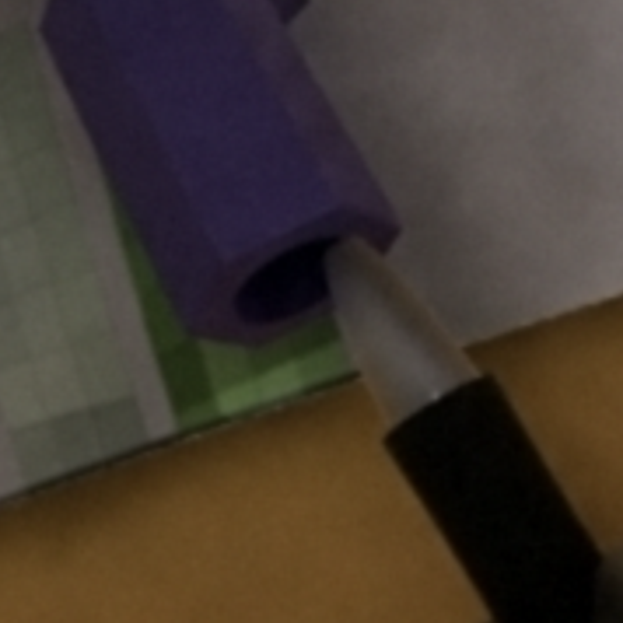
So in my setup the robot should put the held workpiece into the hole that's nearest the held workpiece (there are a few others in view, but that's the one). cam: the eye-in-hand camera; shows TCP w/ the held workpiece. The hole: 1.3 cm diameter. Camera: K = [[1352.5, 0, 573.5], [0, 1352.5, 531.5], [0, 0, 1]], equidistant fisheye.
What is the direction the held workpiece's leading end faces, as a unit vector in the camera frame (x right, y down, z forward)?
[-0.52, -0.85, -0.05]
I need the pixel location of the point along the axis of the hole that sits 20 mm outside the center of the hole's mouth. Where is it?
[395, 461]
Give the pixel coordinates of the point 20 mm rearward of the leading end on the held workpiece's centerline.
[455, 435]
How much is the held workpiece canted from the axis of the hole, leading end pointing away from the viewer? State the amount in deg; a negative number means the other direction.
-14
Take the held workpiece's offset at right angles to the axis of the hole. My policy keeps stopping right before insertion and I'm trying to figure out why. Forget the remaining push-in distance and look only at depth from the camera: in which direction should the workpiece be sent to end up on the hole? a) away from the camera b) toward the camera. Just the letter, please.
a
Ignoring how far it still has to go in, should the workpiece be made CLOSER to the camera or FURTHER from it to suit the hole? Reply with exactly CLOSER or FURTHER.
FURTHER
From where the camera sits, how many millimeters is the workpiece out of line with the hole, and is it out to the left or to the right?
5.0 mm, to the right
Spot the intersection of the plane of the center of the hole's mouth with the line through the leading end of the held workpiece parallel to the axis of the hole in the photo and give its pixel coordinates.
[332, 233]
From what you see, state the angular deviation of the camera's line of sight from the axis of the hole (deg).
64
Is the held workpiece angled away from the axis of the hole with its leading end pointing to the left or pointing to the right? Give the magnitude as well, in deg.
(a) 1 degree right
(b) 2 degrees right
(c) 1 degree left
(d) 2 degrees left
d
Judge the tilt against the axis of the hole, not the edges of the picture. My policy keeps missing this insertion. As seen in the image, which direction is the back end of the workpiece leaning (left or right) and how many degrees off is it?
Right, 2 degrees
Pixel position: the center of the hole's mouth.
[296, 281]
